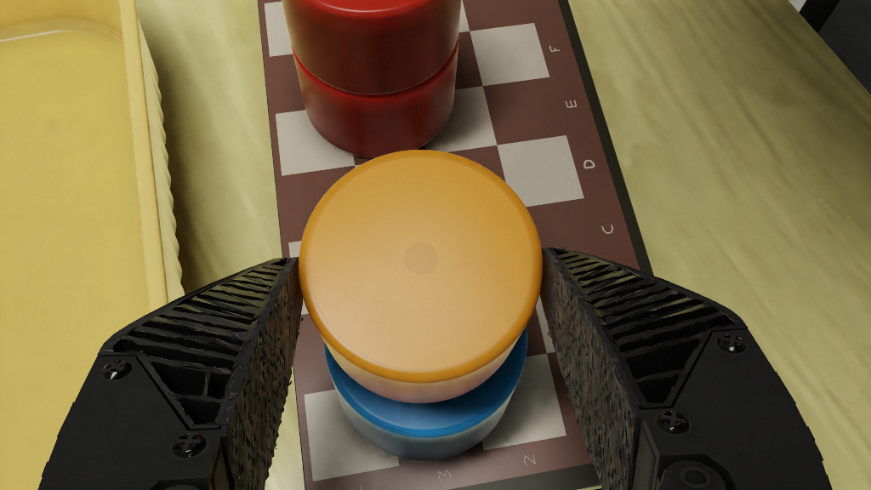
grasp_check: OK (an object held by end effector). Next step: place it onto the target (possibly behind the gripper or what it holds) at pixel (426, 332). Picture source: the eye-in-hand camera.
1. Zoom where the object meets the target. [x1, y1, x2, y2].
[210, 100, 600, 490]
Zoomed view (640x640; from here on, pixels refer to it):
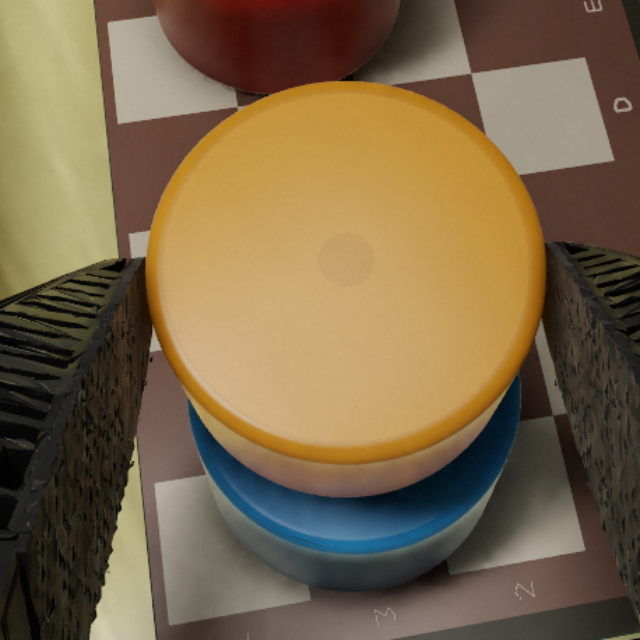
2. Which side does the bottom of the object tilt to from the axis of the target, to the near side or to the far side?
Far side
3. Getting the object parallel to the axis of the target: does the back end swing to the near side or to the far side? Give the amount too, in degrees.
6.5 deg to the far side
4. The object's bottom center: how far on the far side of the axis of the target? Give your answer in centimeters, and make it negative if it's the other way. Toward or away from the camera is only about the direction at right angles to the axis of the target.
0.74
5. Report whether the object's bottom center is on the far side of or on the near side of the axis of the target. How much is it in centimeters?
0.74 cm to the far side
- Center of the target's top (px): (354, 382)
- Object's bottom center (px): (345, 329)
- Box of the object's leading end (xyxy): [178, 174, 512, 497]
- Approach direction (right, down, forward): [-0.02, 0.43, 0.90]
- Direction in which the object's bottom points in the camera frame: [-0.02, 0.32, 0.95]
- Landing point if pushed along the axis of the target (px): (345, 338)
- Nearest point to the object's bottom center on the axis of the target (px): (355, 373)
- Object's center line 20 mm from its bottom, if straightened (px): (346, 280)
